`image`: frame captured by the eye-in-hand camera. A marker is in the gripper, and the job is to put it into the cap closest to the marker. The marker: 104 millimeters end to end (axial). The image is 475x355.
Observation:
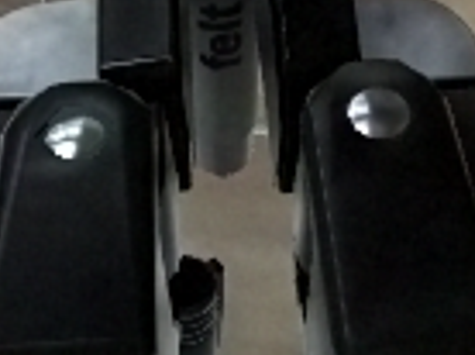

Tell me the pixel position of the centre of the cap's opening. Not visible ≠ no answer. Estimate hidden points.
(183, 282)
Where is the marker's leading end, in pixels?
(223, 175)
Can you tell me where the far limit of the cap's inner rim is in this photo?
(182, 257)
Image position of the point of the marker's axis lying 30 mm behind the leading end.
(220, 56)
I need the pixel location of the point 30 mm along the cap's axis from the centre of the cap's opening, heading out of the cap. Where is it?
(175, 178)
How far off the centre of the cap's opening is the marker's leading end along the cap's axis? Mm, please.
28.4 mm
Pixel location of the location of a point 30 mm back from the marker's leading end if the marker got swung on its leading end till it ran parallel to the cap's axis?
(222, 38)
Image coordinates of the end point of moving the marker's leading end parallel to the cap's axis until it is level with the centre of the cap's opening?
(224, 273)
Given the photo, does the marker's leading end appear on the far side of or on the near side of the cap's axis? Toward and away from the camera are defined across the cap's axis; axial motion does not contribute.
Far side
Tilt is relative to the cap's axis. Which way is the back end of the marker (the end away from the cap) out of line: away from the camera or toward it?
Toward it
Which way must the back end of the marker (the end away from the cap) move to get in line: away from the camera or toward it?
Away from the camera
